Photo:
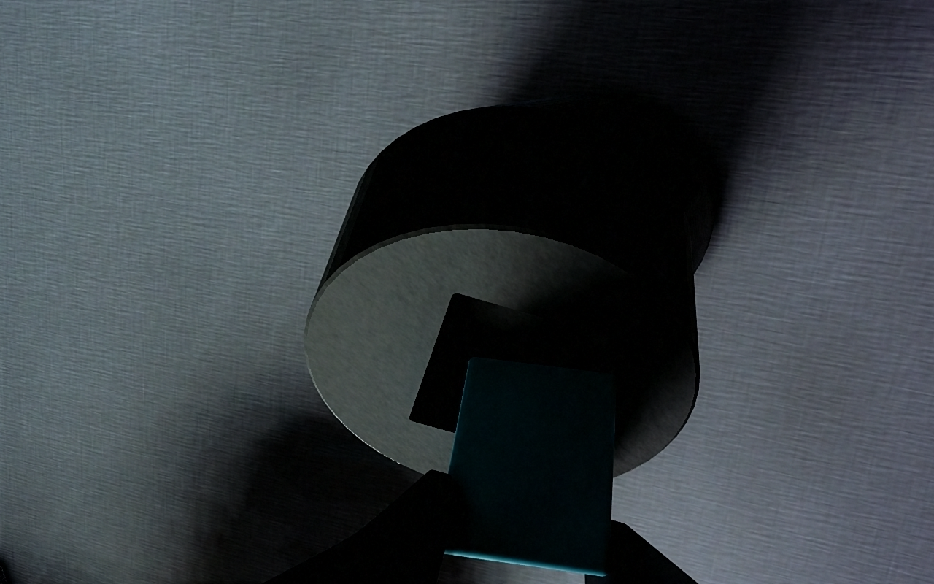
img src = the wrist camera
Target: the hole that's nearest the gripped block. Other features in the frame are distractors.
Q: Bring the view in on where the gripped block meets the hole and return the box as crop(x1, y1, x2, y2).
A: crop(310, 174, 720, 584)
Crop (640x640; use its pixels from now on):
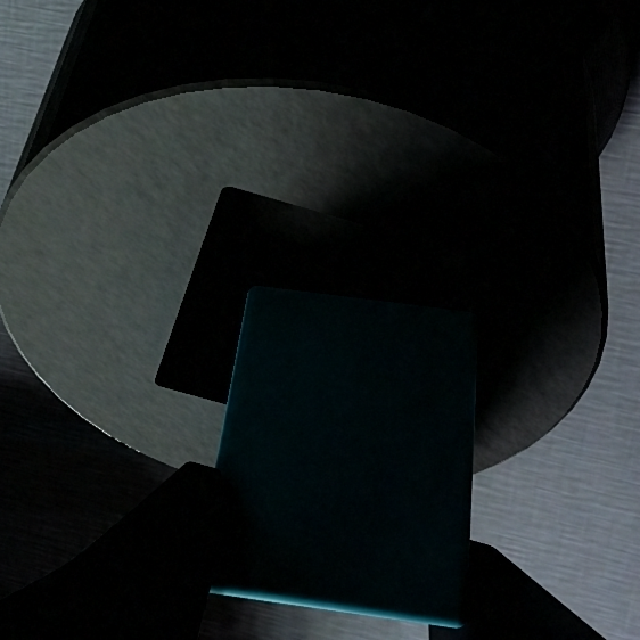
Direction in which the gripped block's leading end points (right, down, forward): [0.15, -0.73, 0.67]
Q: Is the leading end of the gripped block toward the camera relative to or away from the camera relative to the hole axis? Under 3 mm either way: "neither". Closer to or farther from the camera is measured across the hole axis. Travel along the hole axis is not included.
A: Away
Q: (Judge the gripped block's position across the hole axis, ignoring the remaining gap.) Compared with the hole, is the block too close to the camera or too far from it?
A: Too far
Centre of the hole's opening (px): (290, 321)
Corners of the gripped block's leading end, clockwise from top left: (248, 280), (480, 309), (441, 481), (245, 455)
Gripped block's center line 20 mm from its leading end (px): (337, 522)
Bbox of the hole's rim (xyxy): [153, 184, 449, 437]
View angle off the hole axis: 49.2°
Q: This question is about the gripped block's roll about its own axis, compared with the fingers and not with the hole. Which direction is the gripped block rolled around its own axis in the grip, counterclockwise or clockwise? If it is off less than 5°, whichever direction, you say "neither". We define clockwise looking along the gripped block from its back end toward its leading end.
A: Counterclockwise
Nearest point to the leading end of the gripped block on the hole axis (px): (286, 346)
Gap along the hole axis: 4.3 mm
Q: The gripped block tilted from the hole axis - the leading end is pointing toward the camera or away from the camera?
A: Toward
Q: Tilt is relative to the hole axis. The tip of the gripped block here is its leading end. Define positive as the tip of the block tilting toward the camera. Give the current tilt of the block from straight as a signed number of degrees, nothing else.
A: 4.2
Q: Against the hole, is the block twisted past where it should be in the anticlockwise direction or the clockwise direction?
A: anticlockwise
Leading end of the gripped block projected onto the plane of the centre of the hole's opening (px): (355, 363)
